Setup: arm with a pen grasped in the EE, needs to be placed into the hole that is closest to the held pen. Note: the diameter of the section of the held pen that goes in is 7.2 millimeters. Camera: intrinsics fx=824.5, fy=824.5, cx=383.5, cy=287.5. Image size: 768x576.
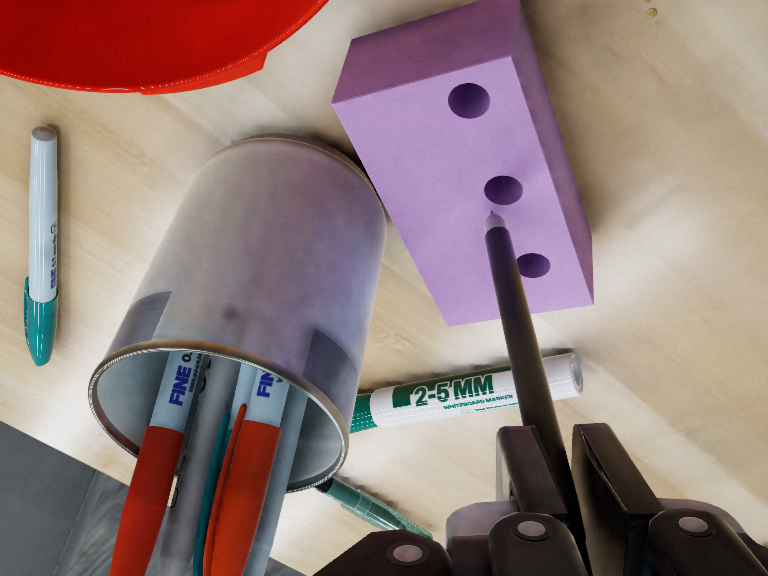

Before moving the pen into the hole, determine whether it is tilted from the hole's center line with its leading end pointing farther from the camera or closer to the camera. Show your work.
Leading end at (491, 211)
50 mm back along its center line: (514, 312)
If it were straight, that would be at (479, 343)
The difference has a component of 28.4 px closer to the camera
At about 2.59 px/mm, that's 28.4 / 2.59 = 11.0 mm
Its rear end leans asin(11.0 / 50) = 13° that way, so its leading end points farther from the camera
=> Farther
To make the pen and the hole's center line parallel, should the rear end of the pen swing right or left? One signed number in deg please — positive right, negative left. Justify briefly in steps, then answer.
Leading end at (491, 211)
50 mm back along its center line: (514, 312)
If it were straight, that would be at (479, 343)
The difference has a component of 32.0 px right
At about 4.06 px/mm, that's 32.0 / 4.06 = 7.9 mm
Its rear end leans asin(7.9 / 50) = 9° that way, so its leading end points left
=> -9
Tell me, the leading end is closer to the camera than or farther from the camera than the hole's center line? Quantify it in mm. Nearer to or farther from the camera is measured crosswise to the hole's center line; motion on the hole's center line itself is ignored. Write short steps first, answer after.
Leading end at (491, 211), hole at (503, 190)
Gap along the axis ≈ 0.7 mm
Pushed straight in, it lands at (491, 209)
Its miss has a component of 19.7 px farther from the camera
Scale that way ≈ 2.6 px/mm
Offset = 19.7 / 2.6 = 7.6 mm
=> 7.6 mm farther
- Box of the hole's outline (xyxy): [484, 175, 523, 205]
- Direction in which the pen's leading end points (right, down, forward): [-0.01, -0.57, 0.82]
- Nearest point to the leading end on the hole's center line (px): (503, 192)
